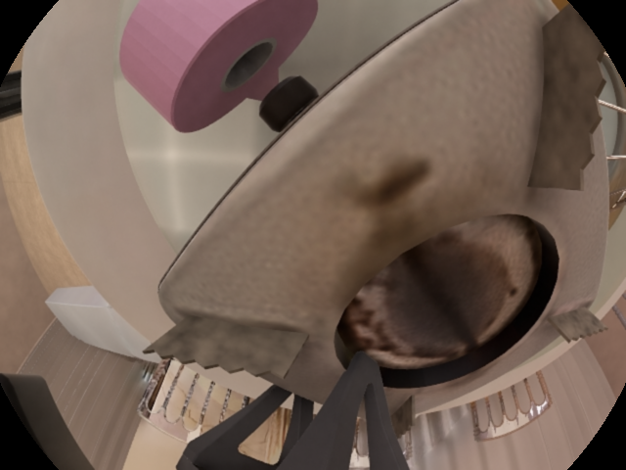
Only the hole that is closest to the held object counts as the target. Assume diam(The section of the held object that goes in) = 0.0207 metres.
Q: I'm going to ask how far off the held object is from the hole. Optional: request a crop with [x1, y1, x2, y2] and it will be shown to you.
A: [190, 0, 430, 240]
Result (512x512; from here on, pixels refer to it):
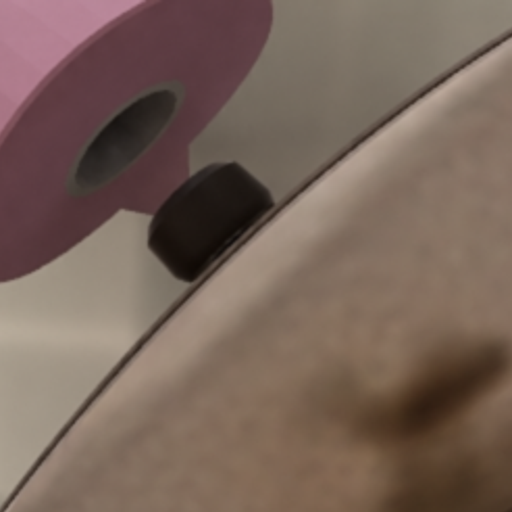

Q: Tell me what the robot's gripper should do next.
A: Move the held object 0.05 cm to the right and 0.20 cm further from the camera. Then slide it straight in.
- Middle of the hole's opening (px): (126, 139)
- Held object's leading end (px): (184, 196)
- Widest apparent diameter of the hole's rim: 135 px
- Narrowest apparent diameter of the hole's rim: 44 px
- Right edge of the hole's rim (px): (175, 94)
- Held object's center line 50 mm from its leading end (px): (387, 412)
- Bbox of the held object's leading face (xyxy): [141, 155, 227, 238]
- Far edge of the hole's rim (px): (141, 153)
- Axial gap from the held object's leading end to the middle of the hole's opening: 1.50 cm
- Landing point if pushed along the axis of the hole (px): (121, 139)
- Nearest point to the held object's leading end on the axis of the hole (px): (188, 196)
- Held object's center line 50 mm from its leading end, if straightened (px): (386, 412)
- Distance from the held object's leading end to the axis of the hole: 0.21 cm
